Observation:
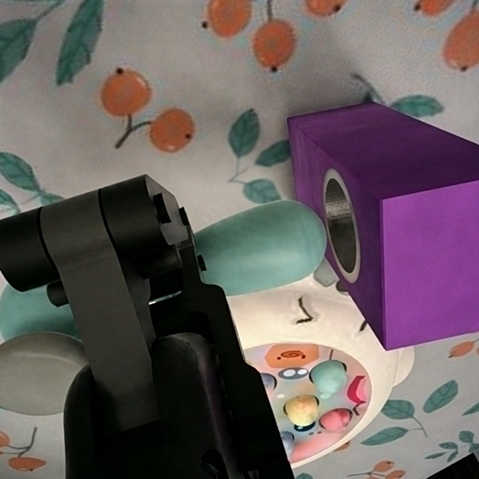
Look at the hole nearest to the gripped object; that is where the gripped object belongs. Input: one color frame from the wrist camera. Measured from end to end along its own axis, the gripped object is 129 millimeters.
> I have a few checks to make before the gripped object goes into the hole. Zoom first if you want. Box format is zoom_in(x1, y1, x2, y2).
zoom_in(150, 100, 400, 350)
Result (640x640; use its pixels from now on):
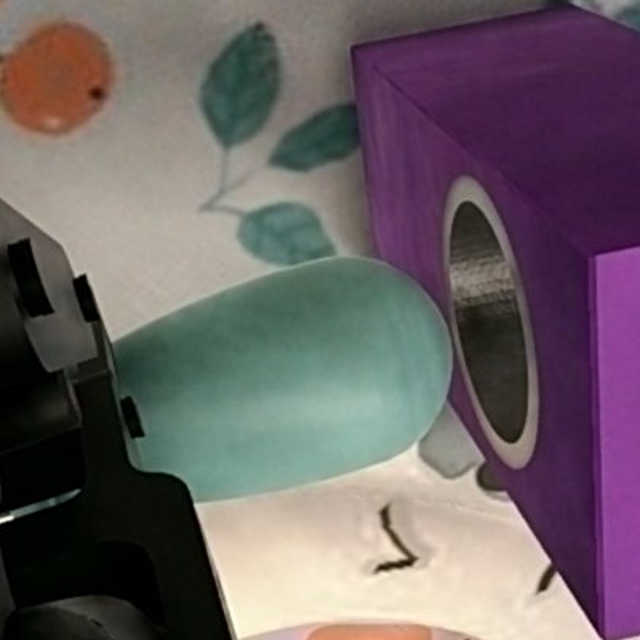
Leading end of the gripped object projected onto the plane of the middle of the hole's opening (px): [489, 323]
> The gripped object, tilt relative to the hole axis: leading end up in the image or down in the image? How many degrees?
Up, 5°
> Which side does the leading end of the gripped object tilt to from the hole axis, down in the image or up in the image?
Up
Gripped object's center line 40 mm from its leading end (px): [197, 407]
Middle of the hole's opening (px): [485, 323]
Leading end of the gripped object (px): [446, 332]
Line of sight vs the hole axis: 75°
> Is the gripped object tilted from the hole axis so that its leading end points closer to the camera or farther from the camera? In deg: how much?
0°
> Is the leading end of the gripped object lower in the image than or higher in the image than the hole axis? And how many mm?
Lower, 0.1 mm
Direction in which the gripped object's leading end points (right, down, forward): [0.96, -0.29, 0.04]
